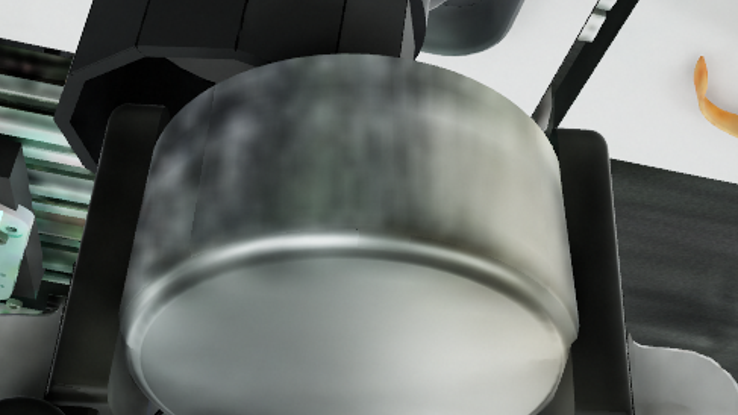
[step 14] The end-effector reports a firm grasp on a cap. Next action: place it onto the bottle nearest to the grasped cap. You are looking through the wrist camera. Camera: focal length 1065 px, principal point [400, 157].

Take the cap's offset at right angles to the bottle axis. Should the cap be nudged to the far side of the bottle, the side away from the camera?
Yes
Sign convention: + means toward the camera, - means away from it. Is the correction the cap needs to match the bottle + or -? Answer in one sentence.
The correction is -.
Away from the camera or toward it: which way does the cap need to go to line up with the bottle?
away
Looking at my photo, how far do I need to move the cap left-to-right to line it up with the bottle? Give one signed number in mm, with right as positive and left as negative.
-16.8 mm
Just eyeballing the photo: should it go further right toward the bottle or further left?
It should go further left.
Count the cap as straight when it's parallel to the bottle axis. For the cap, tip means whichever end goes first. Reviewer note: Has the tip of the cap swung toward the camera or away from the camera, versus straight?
The tip has swung 9° away from the camera.
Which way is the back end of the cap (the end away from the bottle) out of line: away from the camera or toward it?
Toward it
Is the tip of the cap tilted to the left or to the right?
The tip is tilted to the left.
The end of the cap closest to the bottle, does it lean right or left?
It leans left.
